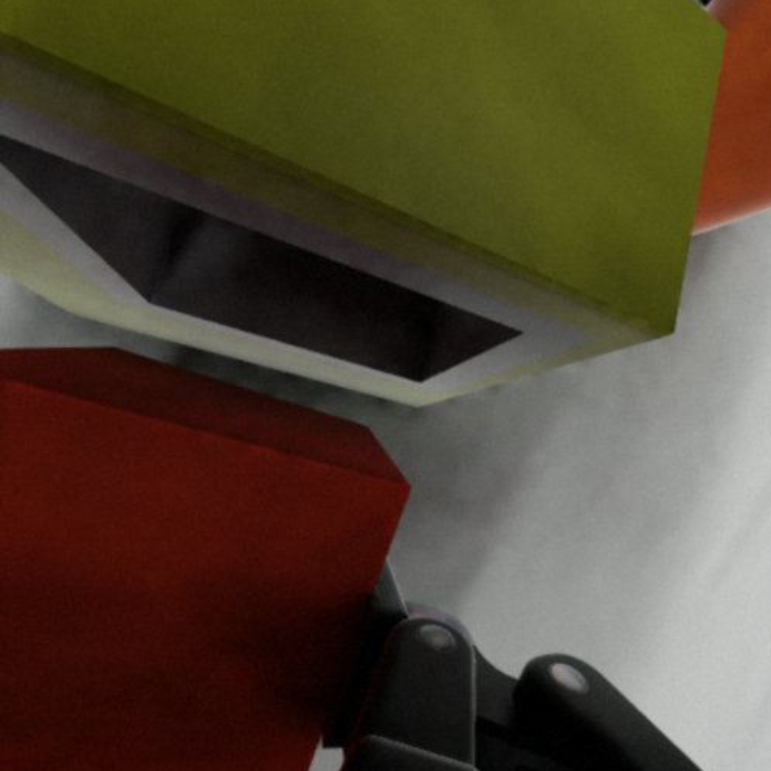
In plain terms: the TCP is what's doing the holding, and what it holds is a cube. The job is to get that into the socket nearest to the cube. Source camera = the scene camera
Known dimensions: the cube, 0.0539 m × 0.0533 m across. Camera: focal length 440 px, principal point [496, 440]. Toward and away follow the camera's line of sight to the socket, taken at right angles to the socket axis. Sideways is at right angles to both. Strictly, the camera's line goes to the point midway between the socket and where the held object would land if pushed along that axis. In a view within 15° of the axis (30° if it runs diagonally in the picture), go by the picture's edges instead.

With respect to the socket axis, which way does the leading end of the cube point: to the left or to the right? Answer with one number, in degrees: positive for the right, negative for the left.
+3

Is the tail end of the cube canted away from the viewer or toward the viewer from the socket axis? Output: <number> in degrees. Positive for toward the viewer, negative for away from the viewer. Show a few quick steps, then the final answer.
If it were straight, the cube would be seen about 87° from end-on
It's seen about 99° from end-on
Its tail end leans 99 - 87 = 12° away from the viewer, so its leading end points toward the viewer
So: -12

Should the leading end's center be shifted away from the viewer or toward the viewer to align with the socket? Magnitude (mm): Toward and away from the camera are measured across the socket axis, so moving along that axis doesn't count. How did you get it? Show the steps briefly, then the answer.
Leading end at [238, 404], socket at [301, 315]
Gap along the axis ≈ 16.0 mm
Pushed straight in, it lands at [261, 319]
Its miss has a component of 16.7 px away from the viewer
Scale that way ≈ 1.36 px/mm
Offset = 16.7 / 1.36 = 12.3 mm
So: toward, 12.3 mm

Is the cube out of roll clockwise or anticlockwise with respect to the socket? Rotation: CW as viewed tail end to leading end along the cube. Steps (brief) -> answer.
Across its leading end, its midline runs from [41, 346] to [384, 448]
Matched to the socket, that would run from [44, 346] to [385, 449]
So it's rolled about 2° clockwise
So: clockwise

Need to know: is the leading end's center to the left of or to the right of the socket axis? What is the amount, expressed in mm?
left, 5.7 mm

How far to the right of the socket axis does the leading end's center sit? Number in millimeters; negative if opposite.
-5.7
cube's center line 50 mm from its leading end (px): [152, 660]
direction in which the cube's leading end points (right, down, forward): [0.35, -0.94, -0.06]
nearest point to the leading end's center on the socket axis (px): [276, 410]
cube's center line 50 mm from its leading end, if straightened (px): [160, 694]
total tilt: 12°
